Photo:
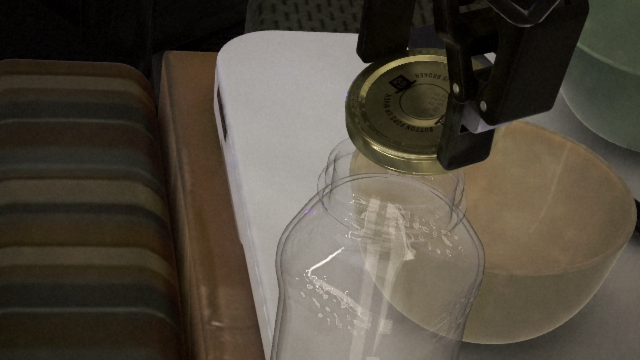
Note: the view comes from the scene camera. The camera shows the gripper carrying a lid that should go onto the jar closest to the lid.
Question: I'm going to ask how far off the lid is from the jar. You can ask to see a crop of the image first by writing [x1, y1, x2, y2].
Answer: [250, 0, 540, 290]
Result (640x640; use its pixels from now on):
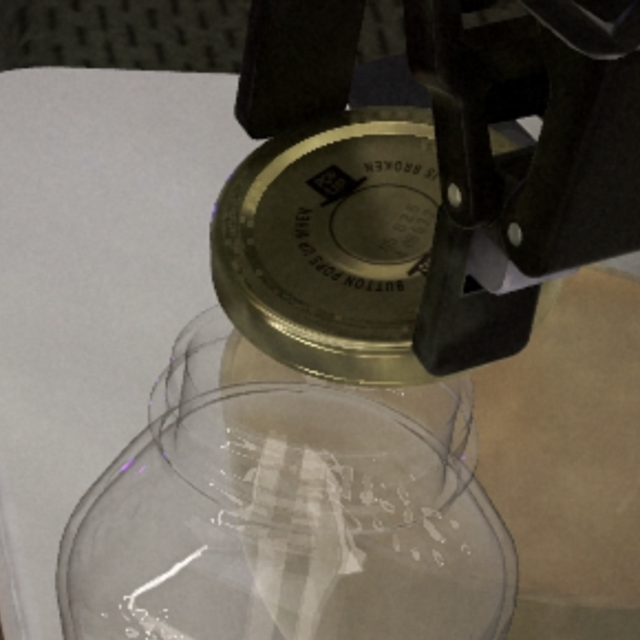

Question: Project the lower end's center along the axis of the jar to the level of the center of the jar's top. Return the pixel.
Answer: [374, 329]

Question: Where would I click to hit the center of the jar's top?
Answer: [324, 370]

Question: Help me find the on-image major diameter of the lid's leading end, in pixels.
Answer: 353 px

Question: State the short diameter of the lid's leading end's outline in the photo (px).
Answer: 249 px

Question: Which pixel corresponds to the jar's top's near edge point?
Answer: [308, 453]

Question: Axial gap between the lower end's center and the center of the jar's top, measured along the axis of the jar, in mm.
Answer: 15 mm

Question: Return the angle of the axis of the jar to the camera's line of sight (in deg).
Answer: 58°

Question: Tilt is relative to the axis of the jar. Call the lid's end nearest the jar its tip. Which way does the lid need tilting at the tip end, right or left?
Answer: Left

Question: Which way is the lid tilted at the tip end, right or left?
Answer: Right

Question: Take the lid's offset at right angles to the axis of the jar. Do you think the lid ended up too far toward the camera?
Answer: No

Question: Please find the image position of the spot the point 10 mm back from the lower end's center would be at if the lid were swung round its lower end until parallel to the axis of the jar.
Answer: [396, 215]

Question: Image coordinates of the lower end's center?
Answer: [387, 260]

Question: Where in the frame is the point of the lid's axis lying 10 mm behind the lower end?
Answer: [387, 222]

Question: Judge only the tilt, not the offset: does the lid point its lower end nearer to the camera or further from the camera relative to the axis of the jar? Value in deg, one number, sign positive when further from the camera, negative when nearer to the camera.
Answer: 15

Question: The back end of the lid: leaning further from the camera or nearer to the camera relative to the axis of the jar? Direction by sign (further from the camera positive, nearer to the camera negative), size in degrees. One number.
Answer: -15

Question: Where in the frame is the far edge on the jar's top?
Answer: [339, 292]
